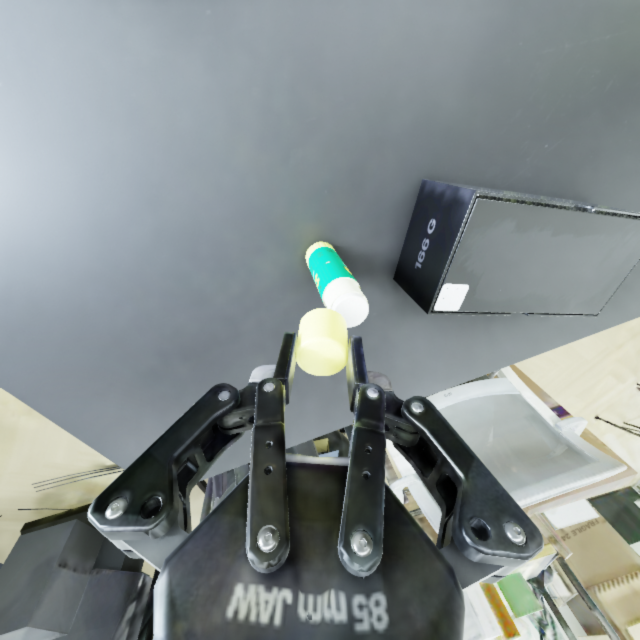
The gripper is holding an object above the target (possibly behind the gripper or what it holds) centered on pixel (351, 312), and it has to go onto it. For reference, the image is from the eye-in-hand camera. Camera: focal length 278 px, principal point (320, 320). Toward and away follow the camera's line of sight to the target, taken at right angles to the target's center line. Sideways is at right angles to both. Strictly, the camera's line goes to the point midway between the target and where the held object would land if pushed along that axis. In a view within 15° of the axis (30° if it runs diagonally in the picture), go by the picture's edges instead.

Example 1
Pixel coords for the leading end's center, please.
(323, 327)

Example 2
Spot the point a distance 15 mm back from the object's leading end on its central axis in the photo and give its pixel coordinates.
(322, 342)

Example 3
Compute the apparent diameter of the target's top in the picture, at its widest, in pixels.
37

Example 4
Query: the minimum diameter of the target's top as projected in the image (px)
30

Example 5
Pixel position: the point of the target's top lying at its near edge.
(345, 298)

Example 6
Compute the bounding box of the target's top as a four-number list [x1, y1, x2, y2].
[333, 296, 369, 328]

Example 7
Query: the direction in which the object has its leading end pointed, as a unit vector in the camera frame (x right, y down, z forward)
[0.04, -0.60, 0.80]

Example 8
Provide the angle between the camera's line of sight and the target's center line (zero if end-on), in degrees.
36

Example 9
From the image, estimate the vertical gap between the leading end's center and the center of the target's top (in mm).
5.2

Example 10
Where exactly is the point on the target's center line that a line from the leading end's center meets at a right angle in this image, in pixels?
(353, 316)

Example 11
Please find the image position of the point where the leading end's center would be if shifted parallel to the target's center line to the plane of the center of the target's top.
(321, 323)

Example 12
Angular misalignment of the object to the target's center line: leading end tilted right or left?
right

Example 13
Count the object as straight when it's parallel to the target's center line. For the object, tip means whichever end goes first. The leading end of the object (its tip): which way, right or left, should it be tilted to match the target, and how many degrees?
Left, 14°

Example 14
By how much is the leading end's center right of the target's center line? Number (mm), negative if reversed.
-20.9
